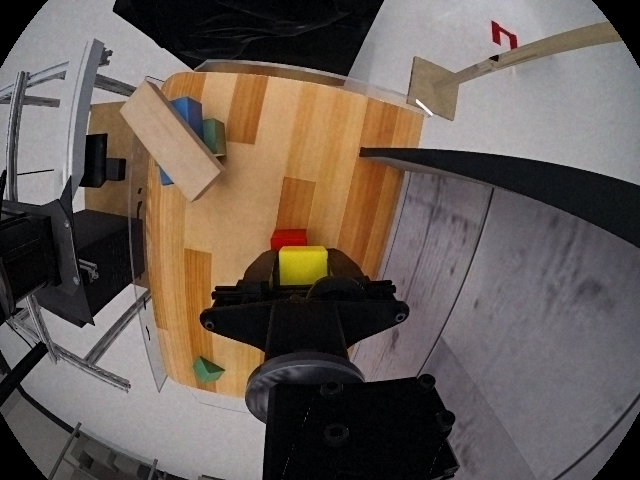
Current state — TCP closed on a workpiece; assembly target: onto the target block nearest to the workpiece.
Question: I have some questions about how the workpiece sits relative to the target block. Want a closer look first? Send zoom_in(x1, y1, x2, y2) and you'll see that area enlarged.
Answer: zoom_in(240, 200, 360, 320)
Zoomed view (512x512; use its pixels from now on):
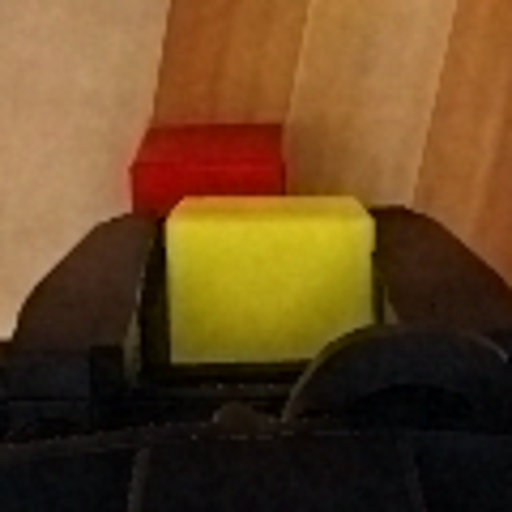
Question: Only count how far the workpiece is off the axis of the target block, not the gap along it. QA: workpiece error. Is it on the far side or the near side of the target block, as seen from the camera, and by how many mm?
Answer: Near side, 1.9 mm
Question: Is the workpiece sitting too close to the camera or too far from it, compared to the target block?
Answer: Too close
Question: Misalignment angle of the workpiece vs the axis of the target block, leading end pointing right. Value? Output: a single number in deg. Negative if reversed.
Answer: +1
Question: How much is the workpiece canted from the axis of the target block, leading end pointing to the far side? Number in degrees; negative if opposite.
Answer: +14
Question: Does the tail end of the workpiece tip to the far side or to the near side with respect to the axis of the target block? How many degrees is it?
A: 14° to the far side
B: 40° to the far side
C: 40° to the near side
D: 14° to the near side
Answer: D
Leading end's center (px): [268, 282]
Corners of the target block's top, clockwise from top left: [128, 165], [284, 159], [289, 301], [140, 306]
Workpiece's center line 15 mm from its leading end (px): [270, 299]
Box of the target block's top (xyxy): [128, 159, 289, 306]
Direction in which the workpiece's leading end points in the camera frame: [-0.08, -0.07, 0.99]
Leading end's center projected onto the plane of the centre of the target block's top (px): [267, 228]
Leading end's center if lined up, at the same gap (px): [204, 290]
